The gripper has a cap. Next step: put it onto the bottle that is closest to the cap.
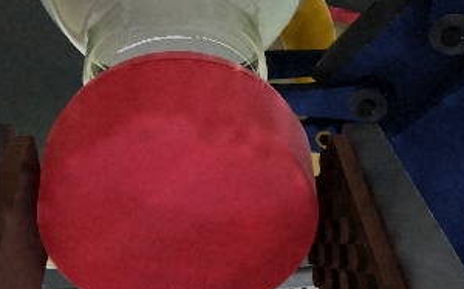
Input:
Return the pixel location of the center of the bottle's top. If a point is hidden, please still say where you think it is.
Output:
(175, 100)
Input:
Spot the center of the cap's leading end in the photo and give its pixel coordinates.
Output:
(176, 154)
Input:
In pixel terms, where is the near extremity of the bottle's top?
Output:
(173, 33)
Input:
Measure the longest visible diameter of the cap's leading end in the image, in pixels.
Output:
239 px
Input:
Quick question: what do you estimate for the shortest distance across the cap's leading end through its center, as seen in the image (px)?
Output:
191 px
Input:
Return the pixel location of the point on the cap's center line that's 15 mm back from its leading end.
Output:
(177, 221)
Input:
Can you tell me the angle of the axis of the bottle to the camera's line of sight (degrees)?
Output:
49°
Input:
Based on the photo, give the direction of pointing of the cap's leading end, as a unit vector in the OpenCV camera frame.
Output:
[0.01, -0.59, 0.81]
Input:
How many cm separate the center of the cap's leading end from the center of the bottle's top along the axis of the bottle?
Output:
1.10 cm
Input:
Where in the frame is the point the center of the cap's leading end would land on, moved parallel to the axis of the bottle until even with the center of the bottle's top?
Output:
(175, 101)
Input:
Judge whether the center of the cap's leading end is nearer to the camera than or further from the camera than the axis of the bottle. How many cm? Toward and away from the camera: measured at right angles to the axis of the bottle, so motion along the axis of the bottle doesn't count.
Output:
further, 0.03 cm
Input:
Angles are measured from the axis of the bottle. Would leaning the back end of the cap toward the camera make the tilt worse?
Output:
Yes
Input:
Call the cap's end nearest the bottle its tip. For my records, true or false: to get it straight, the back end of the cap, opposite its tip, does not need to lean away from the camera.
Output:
False
